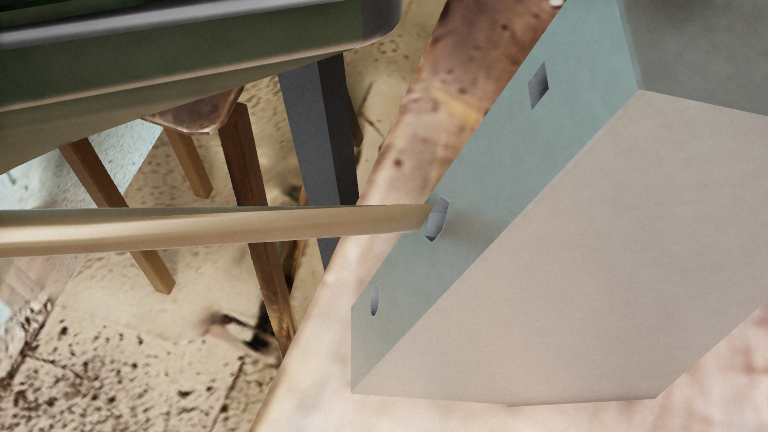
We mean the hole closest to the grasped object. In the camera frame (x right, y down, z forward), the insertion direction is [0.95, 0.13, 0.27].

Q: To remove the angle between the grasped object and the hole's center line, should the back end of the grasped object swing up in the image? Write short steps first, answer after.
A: Leading end at x=425, y=218
50 mm back along its center line: x=192, y=227
If it were straight, that would be at x=194, y=185
The difference has a component of 41.1 px down in the image
At about 4.98 px/mm, that's 41.1 / 4.98 = 8.3 mm
Its back end leans asin(8.3 / 50) = 10° that way, so its leading end points up in the image
Final answer: Yes

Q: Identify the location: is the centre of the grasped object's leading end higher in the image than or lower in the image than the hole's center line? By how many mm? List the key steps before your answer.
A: Leading end at x=425, y=218, hole at x=436, y=219
Gap along the axis ≈ 3.2 mm
Pushed straight in, it lands at x=439, y=220
Its miss has a component of 0.2 px down in the image
Scale that way ≈ 4.47 px/mm
Offset = 0.2 / 4.47 = 0.0 mm
Final answer: 0.0 mm

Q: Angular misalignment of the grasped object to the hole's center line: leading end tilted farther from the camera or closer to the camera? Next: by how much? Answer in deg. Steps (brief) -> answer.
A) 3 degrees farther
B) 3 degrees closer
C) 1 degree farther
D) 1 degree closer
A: If it were straight, the grasped object would be seen about 71° from end-on
It's seen about 68° from end-on
Its back end leans 71 - 68 = 3° closer to the camera, so its leading end points farther from the camera
Final answer: A

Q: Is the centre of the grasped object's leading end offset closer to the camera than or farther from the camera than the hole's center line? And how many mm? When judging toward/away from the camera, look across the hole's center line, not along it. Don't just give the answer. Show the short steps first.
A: Leading end at x=425, y=218, hole at x=436, y=219
Gap along the axis ≈ 3.2 mm
Pushed straight in, it lands at x=439, y=220
Its miss has a component of 2.9 px closer to the camera
Scale that way ≈ 1.53 px/mm
Offset = 2.9 / 1.53 = 1.9 mm
Final answer: Closer, 1.9 mm
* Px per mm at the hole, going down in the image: 4.4
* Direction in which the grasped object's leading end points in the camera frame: [0.95, -0.03, 0.31]
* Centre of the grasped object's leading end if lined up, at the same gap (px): x=422, y=217
